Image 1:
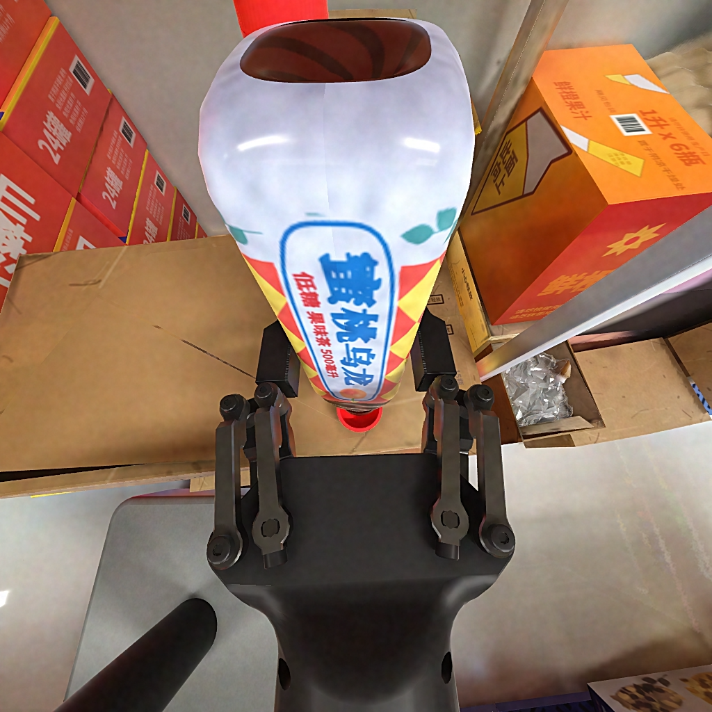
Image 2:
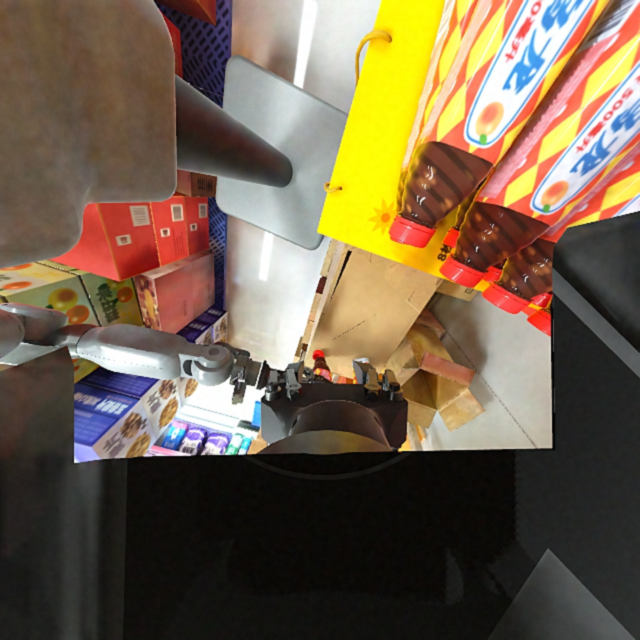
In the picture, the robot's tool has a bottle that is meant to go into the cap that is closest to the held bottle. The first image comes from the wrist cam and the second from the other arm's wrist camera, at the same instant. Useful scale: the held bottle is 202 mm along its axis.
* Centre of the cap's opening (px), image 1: (359, 408)
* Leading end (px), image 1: (359, 396)
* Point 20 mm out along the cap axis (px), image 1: (359, 404)
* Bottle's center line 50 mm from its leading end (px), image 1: (357, 371)
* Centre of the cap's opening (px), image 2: (318, 357)
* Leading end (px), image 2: (320, 360)
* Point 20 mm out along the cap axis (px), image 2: (317, 361)
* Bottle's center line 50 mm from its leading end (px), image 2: (320, 371)
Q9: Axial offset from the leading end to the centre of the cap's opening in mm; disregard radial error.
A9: Can't tell exactly from this far: roughly 0 to 61 mm. A closer look would settle it.
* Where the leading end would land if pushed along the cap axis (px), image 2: (320, 358)
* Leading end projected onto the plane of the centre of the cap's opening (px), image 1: (359, 398)
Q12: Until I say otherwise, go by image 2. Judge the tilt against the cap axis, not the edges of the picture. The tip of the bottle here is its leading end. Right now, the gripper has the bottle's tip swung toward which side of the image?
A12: Left
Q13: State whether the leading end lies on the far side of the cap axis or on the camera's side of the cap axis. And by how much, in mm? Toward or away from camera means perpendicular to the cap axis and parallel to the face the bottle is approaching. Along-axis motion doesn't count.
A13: Far side, 2.4 mm
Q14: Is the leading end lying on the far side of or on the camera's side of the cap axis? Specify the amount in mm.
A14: Far side, 2.4 mm
